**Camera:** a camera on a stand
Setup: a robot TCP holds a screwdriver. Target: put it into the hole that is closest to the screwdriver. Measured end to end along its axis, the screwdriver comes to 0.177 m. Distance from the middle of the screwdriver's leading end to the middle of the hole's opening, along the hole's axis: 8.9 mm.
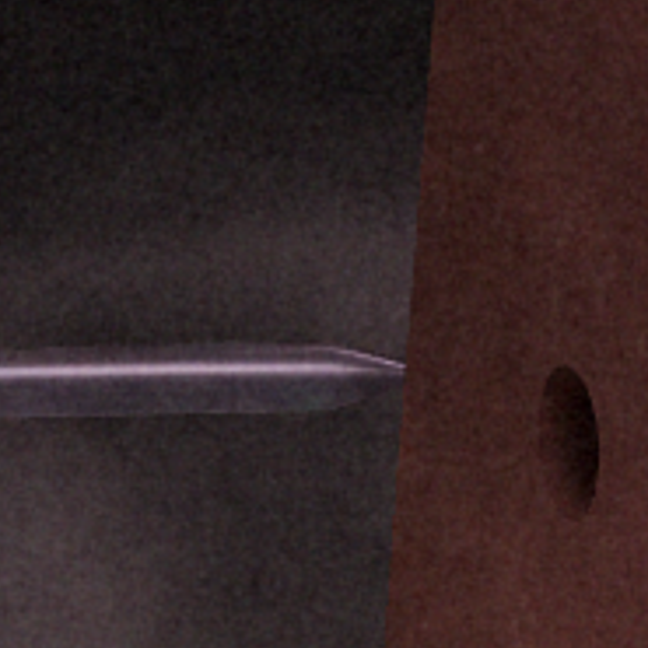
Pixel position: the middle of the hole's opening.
(568, 443)
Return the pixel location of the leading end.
(404, 372)
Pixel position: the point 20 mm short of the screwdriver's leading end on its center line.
(79, 385)
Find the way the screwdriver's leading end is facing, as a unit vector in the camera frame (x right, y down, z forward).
[0.98, -0.01, -0.20]
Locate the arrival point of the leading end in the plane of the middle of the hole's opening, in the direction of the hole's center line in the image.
(543, 356)
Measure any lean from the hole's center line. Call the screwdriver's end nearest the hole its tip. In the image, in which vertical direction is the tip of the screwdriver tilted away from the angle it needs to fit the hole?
Down
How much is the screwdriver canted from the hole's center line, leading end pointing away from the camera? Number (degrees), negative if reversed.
-16
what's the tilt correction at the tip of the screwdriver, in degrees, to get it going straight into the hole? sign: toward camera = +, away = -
-16°
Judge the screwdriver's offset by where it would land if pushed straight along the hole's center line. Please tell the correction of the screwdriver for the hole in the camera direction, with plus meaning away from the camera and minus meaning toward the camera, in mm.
-2.7 mm
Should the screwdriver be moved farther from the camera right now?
No
